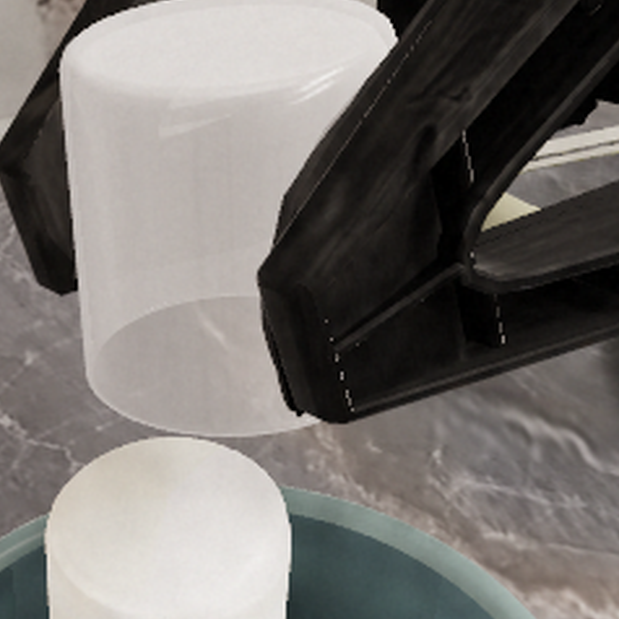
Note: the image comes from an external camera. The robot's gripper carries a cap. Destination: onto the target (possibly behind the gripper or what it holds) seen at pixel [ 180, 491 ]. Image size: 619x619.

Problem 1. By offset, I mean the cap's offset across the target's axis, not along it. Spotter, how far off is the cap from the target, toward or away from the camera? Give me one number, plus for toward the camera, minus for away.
+1.6 mm
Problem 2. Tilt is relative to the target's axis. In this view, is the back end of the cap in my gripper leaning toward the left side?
Yes
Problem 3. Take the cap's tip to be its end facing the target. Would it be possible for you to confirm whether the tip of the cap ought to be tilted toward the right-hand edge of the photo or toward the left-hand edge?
It ought to be tilted toward the left-hand edge.
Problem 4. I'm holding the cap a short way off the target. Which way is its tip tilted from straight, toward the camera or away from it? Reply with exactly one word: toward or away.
toward
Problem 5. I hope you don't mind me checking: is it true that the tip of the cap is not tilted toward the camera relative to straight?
No
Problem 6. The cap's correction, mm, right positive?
-4.5 mm
